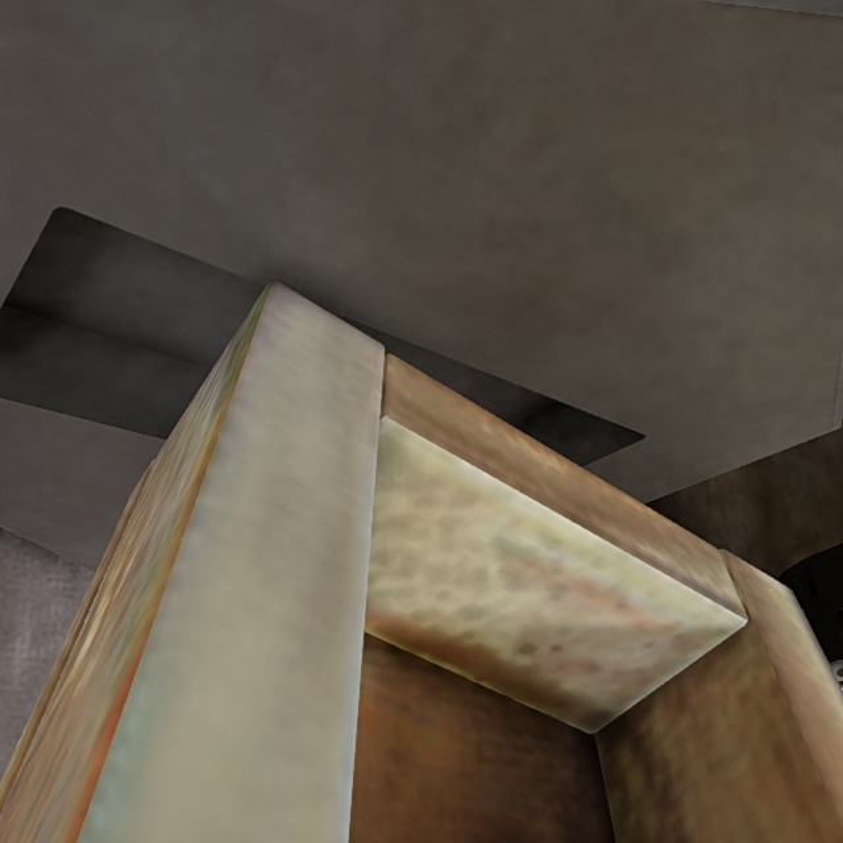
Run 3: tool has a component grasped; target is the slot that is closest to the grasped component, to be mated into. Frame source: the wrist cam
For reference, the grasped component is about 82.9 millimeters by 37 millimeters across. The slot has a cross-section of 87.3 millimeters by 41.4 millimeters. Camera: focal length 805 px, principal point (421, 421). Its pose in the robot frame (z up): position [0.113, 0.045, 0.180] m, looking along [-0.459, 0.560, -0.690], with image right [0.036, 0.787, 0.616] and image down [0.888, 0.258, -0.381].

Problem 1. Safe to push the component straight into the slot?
Not yet. Swing the component's tail end 27° to the far side, pivoting on its leading end. Roll it 2° clockwise, as seen from its tail end. Shift the component 19 mm left and 3 mm to the near side. Then slide it straight in.
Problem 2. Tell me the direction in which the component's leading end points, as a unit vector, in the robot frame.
[-0.89, 0.31, -0.34]
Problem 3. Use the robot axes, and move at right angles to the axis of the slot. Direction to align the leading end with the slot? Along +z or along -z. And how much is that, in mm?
-z, 10 mm
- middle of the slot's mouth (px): (334, 414)
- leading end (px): (477, 542)
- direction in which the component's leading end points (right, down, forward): [0.00, -0.58, 0.82]
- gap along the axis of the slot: 19 mm
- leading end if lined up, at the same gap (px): (332, 540)
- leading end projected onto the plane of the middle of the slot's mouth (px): (469, 419)
